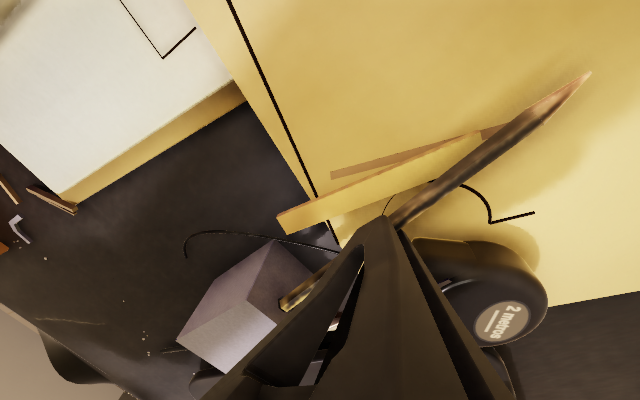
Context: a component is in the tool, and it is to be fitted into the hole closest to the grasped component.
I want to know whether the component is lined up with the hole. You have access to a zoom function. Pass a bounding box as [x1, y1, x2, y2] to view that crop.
[240, 250, 340, 350]
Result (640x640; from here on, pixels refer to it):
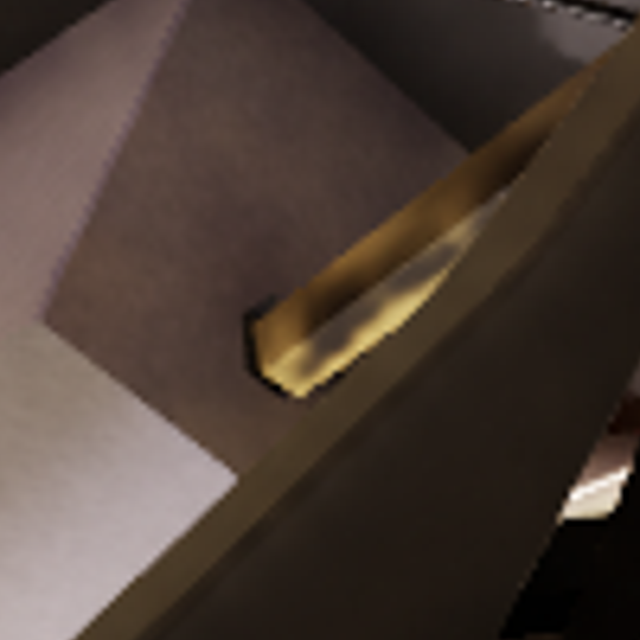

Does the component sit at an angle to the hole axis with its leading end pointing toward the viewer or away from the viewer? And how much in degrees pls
away, 3°

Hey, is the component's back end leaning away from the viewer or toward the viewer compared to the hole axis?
toward

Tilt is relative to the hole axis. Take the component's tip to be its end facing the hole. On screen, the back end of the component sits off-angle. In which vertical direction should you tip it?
Down

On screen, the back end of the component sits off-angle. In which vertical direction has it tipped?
Up

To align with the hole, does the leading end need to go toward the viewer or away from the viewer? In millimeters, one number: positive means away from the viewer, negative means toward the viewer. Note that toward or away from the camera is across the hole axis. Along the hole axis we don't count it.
1

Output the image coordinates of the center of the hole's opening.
(278, 346)

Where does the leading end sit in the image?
(289, 350)

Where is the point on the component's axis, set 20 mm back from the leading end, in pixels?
(456, 224)

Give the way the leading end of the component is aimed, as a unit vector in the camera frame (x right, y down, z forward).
[-0.65, 0.62, 0.44]

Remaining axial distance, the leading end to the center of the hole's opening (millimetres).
2 mm

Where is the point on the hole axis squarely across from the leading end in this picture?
(292, 338)

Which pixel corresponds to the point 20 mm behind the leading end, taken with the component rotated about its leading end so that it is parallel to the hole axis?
(481, 252)

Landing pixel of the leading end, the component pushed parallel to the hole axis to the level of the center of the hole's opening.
(275, 357)
